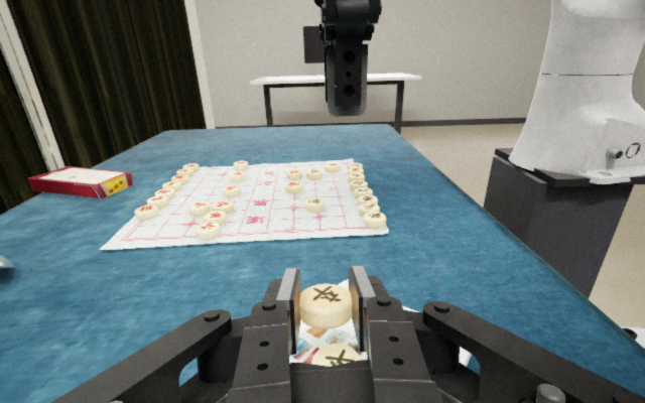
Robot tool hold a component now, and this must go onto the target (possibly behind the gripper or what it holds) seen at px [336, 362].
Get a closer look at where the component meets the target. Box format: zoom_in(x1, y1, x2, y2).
zoom_in(260, 240, 400, 380)
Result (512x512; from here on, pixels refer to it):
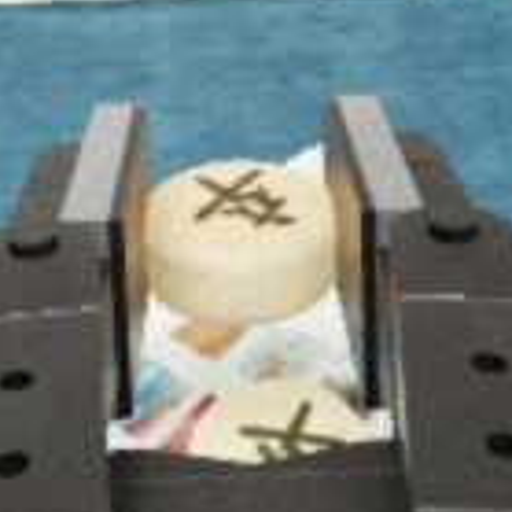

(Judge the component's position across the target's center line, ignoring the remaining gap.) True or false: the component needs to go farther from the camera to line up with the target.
False

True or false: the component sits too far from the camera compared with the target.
True

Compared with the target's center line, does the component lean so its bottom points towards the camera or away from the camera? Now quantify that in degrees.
11 deg towards

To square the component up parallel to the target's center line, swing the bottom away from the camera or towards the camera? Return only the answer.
away
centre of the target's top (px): [281, 450]
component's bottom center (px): [241, 272]
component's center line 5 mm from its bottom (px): [240, 237]
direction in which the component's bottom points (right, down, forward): [0.03, 0.97, 0.22]
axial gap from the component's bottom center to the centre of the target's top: 26.1 mm
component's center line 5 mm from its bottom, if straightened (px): [240, 242]
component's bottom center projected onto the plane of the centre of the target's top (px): [245, 418]
